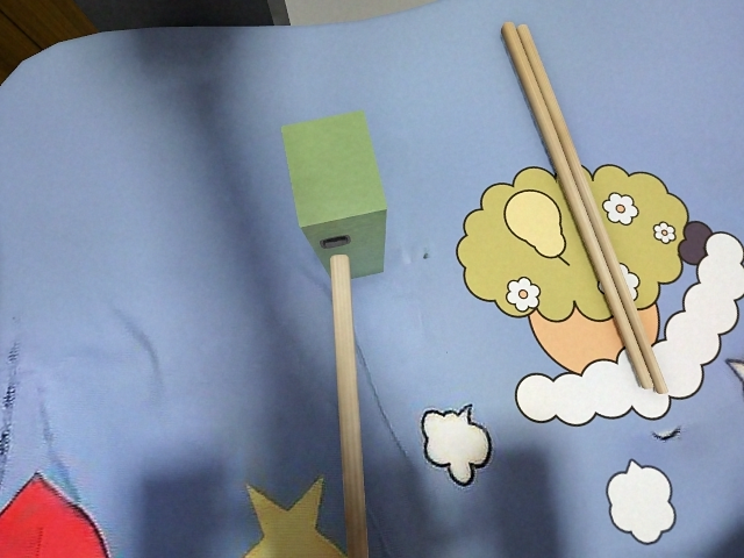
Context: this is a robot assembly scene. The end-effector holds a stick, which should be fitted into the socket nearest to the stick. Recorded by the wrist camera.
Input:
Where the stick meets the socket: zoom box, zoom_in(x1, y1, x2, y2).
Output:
zoom_in(270, 190, 410, 330)
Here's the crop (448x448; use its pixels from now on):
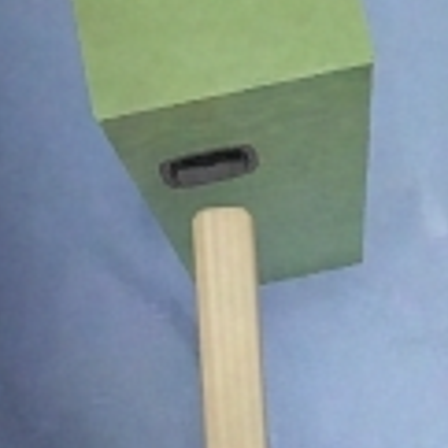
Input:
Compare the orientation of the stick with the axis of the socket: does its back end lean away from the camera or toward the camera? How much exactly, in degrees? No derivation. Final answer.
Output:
Away, 4.2°
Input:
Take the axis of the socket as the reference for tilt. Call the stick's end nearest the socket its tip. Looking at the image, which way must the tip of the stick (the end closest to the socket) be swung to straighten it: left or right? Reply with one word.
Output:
left
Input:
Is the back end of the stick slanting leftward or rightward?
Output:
It slants leftward.
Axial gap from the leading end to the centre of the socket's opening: 6.5 mm
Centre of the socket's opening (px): (209, 167)
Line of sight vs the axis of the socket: 70.4°
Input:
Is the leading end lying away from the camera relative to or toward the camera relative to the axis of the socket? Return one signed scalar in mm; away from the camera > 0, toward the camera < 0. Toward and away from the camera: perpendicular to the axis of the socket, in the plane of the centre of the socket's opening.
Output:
-3.4
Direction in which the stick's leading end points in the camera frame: [-0.07, -0.99, 0.16]
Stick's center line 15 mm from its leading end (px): (231, 354)
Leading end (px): (222, 213)
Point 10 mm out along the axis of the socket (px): (227, 253)
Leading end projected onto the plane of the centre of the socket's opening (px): (211, 156)
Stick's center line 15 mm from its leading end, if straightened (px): (250, 349)
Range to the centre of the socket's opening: 12.7 cm
